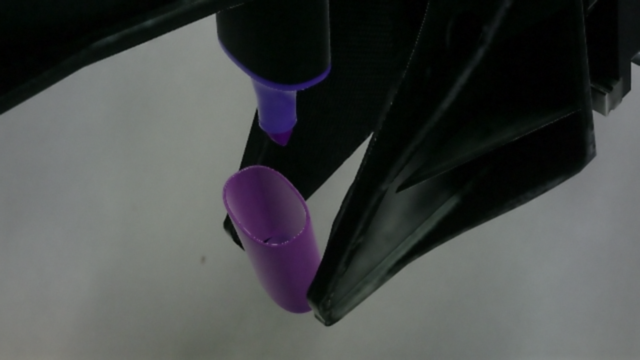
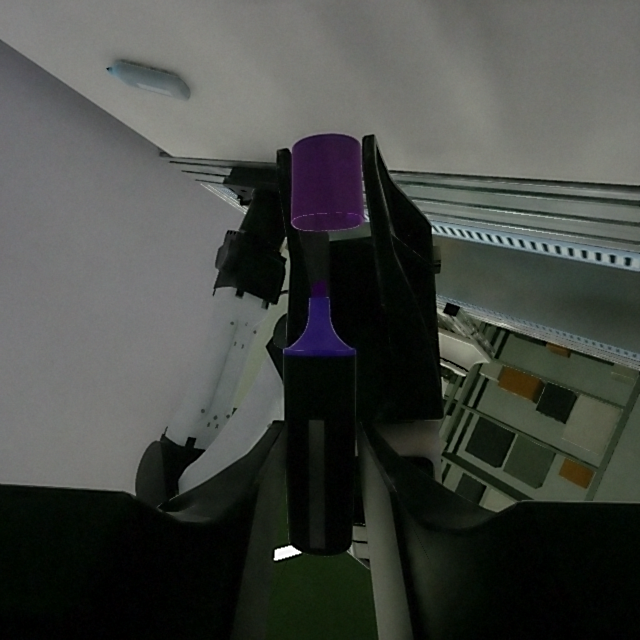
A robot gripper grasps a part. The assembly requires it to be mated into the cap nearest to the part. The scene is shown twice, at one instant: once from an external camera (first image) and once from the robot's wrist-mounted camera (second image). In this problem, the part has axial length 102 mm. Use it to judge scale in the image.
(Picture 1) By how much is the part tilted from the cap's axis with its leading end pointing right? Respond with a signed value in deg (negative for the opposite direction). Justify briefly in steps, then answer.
Leading end at (278,144)
30 mm back along its center line: (271,32)
If it were straight, that would be at (246,41)
The difference has a component of 26.9 px right
At about 5.16 px/mm, that's 26.9 / 5.16 = 5.2 mm
Its tail end leans asin(5.2 / 30) = 10° that way, so its leading end points left
Answer: -10
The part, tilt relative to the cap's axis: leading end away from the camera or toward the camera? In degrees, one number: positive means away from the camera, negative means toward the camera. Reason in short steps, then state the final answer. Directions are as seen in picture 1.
If it were straight, the part would be seen about 44° from end-on
It's seen about 46° from end-on
Its tail end leans 46 - 44 = 2° away from the camera, so its leading end points toward the camera
Answer: -2
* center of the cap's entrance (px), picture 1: (264,204)
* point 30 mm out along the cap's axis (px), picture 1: (233,117)
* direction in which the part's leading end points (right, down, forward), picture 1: [0.02, 0.69, 0.72]
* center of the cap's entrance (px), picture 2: (327,222)
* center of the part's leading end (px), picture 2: (319,280)
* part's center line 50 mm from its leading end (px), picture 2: (320,412)
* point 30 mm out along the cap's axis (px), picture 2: (329,302)
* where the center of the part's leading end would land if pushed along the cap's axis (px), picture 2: (318,229)
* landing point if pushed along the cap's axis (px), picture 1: (296,200)
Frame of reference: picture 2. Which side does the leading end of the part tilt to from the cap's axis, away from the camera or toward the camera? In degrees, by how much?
toward, 10°
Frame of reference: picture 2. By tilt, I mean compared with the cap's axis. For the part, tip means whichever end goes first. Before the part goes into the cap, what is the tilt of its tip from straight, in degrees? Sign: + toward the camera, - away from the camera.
+10°
